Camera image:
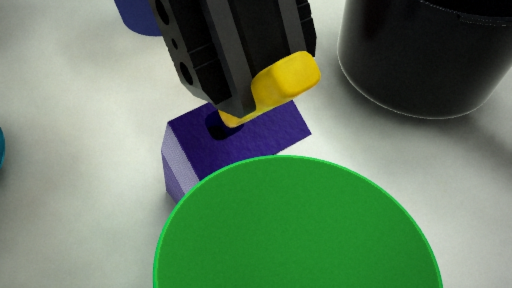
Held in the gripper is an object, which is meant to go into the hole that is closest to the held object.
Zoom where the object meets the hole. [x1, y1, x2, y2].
[160, 20, 310, 170]
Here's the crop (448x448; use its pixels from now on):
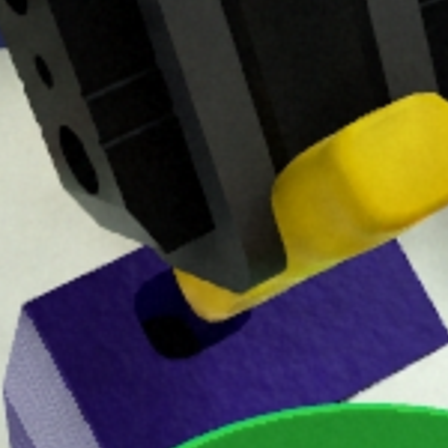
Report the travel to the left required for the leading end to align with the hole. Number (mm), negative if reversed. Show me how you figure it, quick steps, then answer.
Leading end at (226,272), hole at (193,305)
Gap along the axis ≈ 13.3 mm
Pushed straight in, it lands at (204,301)
Its miss has a component of 10.9 px to the right
Scale that way ≈ 8.16 px/mm
Offset = 10.9 / 8.16 = 1.3 mm
Answer: 1.3
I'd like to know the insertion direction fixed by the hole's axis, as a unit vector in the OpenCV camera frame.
[-0.25, 0.19, 0.95]
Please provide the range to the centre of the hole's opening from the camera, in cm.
16.2 cm
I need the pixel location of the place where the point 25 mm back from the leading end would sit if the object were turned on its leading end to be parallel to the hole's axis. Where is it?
(280,202)
